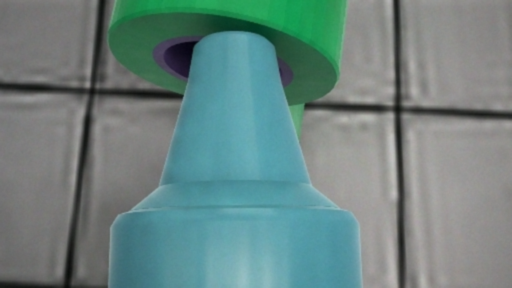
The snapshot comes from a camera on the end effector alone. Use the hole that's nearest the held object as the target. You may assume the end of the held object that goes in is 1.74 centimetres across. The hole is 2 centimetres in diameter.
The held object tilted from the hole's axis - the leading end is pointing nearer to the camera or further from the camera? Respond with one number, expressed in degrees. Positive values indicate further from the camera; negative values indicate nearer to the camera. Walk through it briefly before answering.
If it were straight, the held object would be seen about 66° from end-on
It's seen about 71° from end-on
Its rear end leans 71 - 66 = 5° further from the camera, so its leading end points nearer to the camera
So: -5
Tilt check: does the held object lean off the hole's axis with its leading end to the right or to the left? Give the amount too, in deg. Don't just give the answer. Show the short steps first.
Leading end at [234, 42]
20 mm back along its center line: [235, 182]
If it were straight, that would be at [211, 178]
The difference has a component of 24.7 px to the right
At about 7.35 px/mm, that's 24.7 / 7.35 = 3.4 mm
Its rear end leans asin(3.4 / 20) = 10° that way, so its leading end points to the left
So: 10 deg left
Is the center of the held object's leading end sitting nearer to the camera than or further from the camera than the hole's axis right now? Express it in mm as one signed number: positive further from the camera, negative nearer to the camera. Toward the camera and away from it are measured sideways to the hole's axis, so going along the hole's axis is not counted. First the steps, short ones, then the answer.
Leading end at [234, 42], hole at [223, 67]
Gap along the axis ≈ 1.4 mm
Pushed straight in, it lands at [235, 33]
Its miss has a component of 35.5 px nearer to the camera
Scale that way ≈ 2.55 px/mm
Offset = 35.5 / 2.55 = 13.9 mm
So: -13.9
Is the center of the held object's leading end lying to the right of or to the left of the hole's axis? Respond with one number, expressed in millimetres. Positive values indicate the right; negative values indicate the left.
+1.0
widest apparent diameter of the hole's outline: 121 px
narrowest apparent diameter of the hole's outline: 45 px
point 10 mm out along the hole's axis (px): [213, 124]
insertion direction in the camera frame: [0.15, -0.96, 0.26]
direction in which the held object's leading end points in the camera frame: [-0.01, -0.99, 0.16]
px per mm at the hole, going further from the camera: 2.2
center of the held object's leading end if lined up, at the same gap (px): [221, 75]
